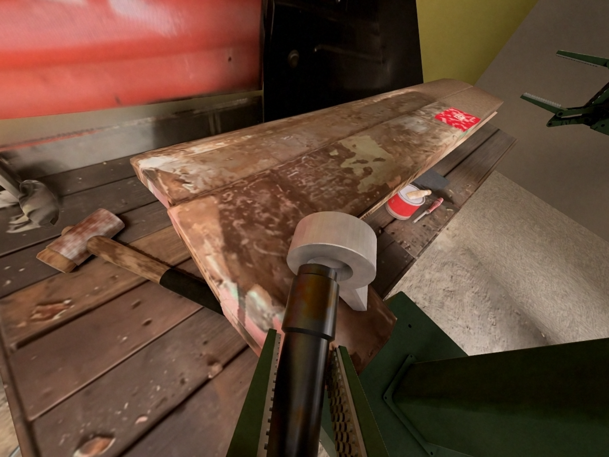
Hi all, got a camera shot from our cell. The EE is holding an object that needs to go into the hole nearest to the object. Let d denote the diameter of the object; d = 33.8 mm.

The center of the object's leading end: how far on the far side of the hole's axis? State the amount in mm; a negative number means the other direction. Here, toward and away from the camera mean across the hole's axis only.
0
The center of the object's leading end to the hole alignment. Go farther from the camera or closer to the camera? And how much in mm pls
0 mm
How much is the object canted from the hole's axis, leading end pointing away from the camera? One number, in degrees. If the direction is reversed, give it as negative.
-3
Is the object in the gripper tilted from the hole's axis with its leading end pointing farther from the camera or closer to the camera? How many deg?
3° closer
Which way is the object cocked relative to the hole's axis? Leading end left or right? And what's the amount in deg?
2° left
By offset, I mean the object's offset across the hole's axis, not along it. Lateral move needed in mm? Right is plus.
8 mm
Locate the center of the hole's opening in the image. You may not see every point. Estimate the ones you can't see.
(329, 270)
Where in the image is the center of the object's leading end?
(317, 270)
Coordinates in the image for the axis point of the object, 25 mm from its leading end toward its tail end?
(312, 304)
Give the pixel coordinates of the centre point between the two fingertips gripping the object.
(303, 357)
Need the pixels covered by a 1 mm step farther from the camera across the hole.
0.7
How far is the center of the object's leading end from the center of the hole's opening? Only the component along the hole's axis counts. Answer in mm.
2 mm
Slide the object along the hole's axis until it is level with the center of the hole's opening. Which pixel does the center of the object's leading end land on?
(318, 267)
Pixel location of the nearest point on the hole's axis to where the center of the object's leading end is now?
(328, 272)
